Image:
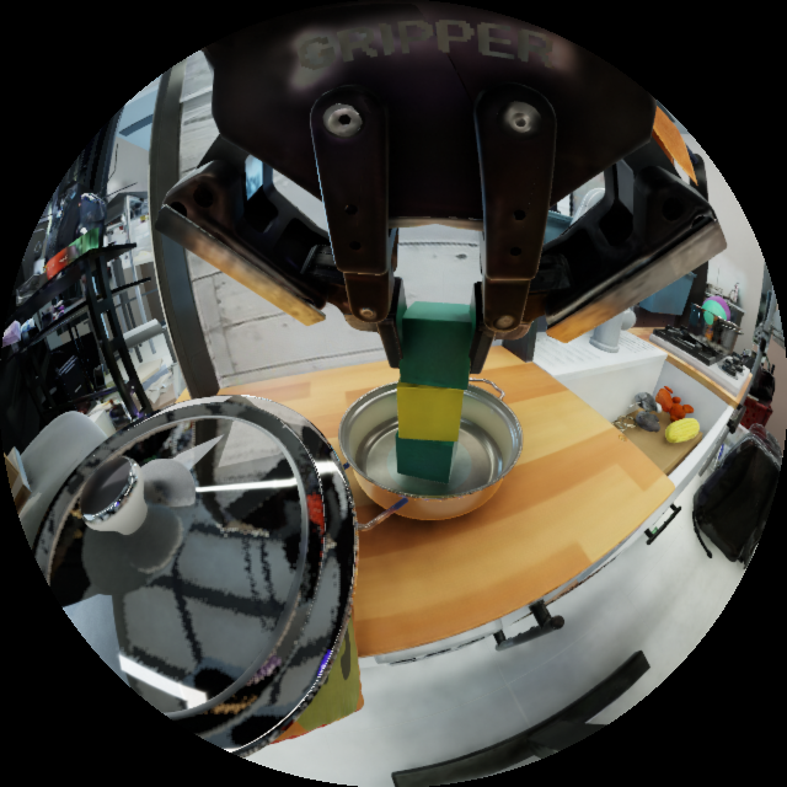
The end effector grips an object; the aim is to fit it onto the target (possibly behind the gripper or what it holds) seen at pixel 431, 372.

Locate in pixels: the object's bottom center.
(438, 371)

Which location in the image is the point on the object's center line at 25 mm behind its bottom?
(440, 319)

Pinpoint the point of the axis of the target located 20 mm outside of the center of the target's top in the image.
(432, 332)

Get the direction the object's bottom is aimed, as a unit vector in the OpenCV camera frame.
[0.05, 0.84, 0.54]

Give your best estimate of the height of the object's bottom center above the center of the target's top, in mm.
1.2 mm

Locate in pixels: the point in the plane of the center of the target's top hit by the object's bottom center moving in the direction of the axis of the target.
(438, 373)

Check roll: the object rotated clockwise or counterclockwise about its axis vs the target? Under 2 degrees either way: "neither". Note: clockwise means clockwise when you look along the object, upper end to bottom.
Clockwise

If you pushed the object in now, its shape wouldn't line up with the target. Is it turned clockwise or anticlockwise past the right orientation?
It's turned clockwise past it.

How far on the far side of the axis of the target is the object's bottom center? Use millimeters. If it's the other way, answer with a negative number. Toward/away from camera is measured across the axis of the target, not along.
-0.7

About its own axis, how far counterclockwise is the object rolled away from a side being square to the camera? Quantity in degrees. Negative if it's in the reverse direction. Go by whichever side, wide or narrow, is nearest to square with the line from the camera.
-8

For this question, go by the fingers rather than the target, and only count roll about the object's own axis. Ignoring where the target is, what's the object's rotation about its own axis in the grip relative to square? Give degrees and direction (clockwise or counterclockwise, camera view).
7° clockwise

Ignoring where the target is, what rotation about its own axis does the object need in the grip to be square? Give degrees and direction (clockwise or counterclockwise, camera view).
7° counterclockwise

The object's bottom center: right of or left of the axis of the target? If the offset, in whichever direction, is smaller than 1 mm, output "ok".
Right

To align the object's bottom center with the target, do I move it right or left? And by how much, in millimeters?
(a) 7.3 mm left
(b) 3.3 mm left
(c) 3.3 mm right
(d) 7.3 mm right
b
